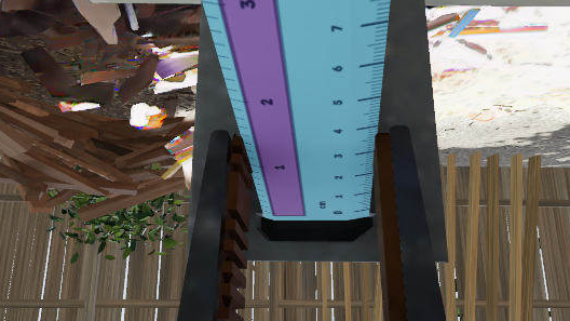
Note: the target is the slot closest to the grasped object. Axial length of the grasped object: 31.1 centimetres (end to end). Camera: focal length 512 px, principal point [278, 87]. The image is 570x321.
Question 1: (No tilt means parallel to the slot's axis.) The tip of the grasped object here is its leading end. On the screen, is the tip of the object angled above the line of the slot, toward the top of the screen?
No
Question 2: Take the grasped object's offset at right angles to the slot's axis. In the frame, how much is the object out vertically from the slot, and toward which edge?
2 mm, toward the top edge
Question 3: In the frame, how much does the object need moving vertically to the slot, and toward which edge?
2 mm, toward the bottom edge
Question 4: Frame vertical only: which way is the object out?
Toward the top
